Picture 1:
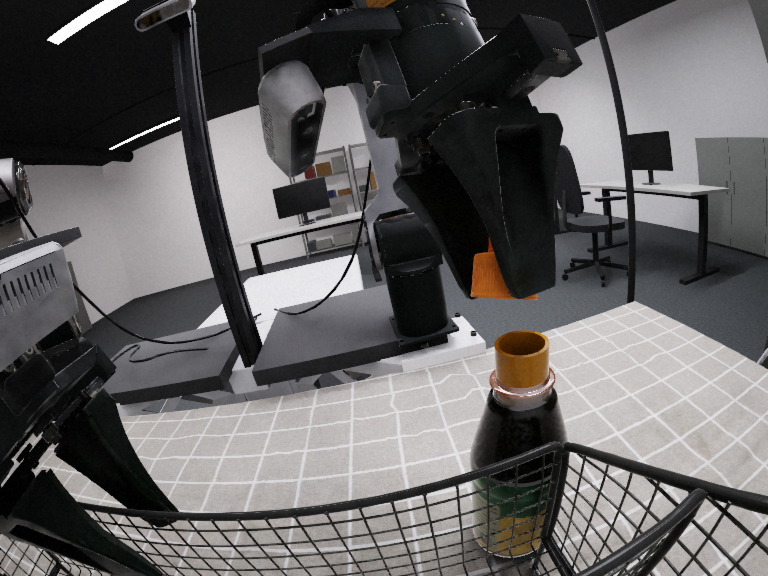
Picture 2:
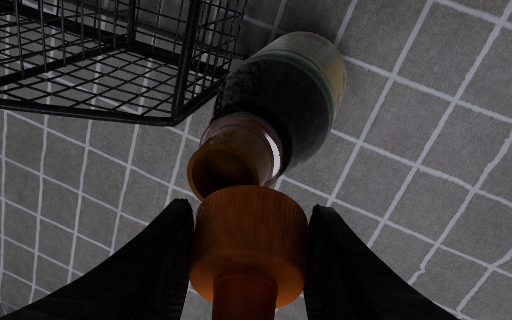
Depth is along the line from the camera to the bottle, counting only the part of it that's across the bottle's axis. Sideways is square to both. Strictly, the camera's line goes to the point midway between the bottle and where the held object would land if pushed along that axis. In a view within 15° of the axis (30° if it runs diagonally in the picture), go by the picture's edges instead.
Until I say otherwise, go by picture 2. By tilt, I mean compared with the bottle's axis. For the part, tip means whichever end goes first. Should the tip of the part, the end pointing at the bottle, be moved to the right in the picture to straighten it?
Yes

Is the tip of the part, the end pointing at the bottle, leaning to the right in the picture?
No

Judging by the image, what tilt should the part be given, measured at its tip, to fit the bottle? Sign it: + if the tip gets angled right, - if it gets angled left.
18.3°

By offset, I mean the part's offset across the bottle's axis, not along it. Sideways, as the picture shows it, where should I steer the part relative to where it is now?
Further left

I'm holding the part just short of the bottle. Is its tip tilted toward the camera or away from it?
Toward the camera.

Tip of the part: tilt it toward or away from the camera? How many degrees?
Away, 10.8°

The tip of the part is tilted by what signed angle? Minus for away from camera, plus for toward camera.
+10.8°
